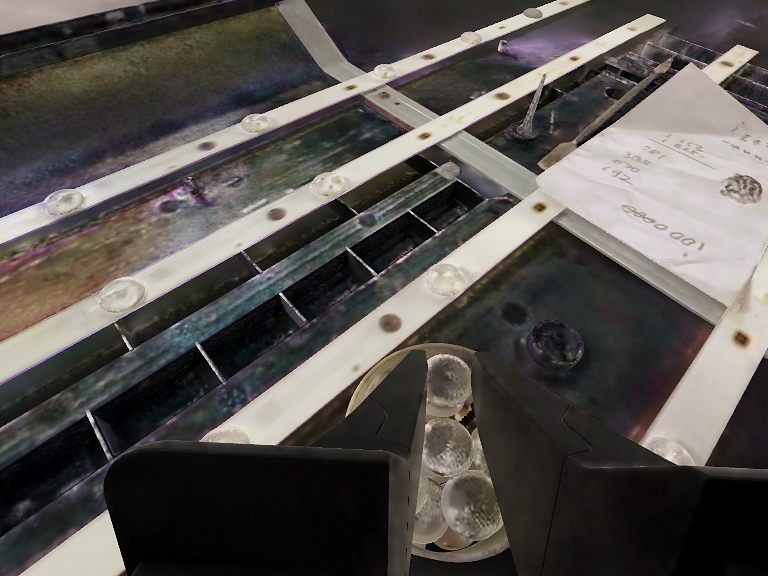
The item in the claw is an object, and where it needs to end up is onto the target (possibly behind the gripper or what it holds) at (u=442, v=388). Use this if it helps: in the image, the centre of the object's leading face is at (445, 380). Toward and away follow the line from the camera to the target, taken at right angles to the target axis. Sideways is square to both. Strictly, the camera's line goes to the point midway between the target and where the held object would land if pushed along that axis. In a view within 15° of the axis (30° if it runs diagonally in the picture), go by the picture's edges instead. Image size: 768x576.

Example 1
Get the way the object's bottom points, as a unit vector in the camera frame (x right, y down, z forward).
[0.01, 0.50, 0.86]
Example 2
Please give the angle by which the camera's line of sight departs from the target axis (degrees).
23°
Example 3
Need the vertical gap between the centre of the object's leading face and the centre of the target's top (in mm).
6.1 mm
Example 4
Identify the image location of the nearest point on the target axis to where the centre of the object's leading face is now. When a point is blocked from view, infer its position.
(445, 380)
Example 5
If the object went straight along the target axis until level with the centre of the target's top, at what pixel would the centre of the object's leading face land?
(442, 388)
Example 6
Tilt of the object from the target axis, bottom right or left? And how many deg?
0°
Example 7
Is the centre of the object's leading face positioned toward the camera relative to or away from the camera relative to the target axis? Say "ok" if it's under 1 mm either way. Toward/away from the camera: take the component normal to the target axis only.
ok
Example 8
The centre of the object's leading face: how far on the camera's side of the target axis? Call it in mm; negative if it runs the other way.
-0.1
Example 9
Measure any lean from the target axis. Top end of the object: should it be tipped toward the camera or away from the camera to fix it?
away
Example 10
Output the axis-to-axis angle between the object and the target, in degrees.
6°
